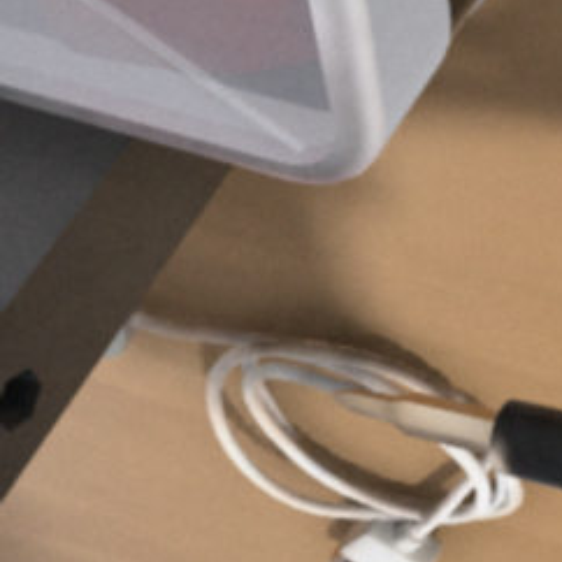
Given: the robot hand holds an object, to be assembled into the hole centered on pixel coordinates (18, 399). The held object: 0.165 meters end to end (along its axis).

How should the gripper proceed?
Tilt the object's tail end 2.4° down in the image and 5.3° away from the camera, pivoting on its leading end. Move the object 9.4 mm down in the image. Then guide it straight in.

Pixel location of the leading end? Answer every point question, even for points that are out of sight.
(335, 395)

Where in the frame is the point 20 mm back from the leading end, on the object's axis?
(520, 439)

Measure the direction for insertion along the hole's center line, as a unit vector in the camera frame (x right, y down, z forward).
[-0.93, -0.23, 0.28]

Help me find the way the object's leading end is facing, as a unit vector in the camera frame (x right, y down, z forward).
[-0.92, -0.17, 0.36]

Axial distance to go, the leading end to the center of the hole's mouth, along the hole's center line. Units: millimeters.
33.6 mm

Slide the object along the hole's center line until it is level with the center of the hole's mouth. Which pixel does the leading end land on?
(49, 312)
